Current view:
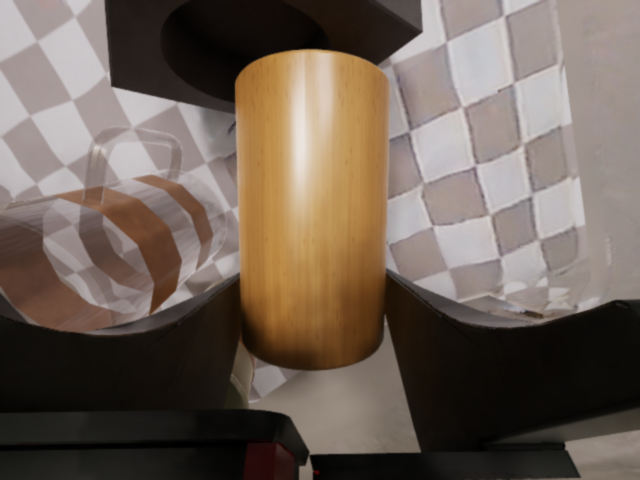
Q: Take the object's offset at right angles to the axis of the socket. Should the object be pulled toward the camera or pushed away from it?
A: pulled
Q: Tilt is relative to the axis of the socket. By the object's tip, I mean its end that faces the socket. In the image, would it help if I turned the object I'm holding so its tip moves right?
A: No
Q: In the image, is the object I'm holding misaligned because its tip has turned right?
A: Yes
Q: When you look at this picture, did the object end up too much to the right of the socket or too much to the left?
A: right
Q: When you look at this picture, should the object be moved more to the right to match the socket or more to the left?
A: left
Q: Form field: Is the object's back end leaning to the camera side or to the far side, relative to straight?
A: The back end leans 6° to the far side.
